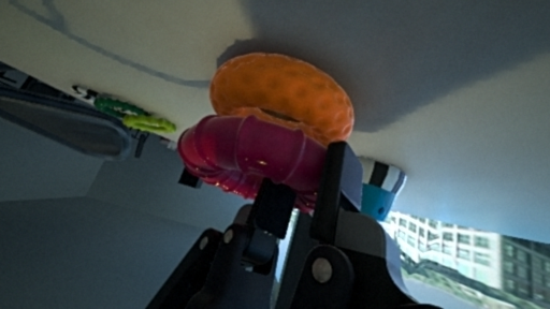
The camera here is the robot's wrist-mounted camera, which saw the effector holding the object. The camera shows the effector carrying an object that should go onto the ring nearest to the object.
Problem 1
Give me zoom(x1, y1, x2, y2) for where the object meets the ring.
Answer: zoom(150, 30, 380, 260)
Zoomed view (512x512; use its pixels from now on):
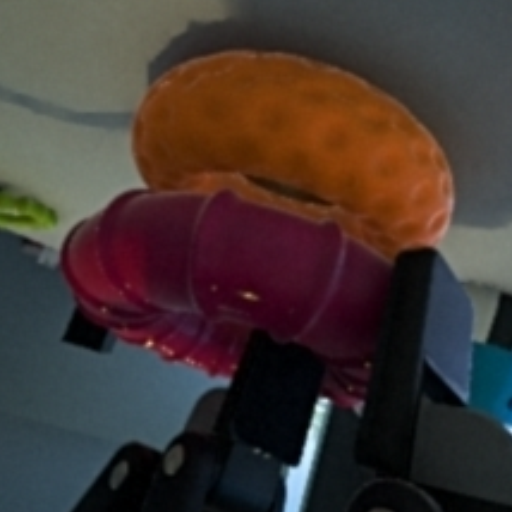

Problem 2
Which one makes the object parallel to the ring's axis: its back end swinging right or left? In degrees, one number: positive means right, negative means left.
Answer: 0

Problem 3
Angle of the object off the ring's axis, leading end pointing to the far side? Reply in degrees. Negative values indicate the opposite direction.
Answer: 12

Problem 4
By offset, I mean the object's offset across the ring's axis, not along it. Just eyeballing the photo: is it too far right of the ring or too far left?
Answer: It's too far right.

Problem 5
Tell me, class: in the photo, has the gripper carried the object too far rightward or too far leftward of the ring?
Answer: It has carried it too far rightward.

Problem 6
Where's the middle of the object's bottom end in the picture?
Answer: [264, 281]

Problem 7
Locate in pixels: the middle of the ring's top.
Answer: [275, 231]

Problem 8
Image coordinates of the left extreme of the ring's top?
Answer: [146, 190]

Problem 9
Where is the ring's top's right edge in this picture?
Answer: [400, 271]

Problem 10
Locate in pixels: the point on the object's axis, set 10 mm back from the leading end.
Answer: [254, 313]

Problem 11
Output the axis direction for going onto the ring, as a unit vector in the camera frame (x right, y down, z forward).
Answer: [0.29, -0.93, 0.22]

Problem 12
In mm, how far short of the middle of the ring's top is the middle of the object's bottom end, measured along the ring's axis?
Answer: 14.1 mm

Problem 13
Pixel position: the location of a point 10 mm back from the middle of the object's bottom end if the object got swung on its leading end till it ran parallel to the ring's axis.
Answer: [253, 314]

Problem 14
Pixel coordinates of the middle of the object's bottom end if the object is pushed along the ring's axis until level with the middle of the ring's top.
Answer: [278, 235]
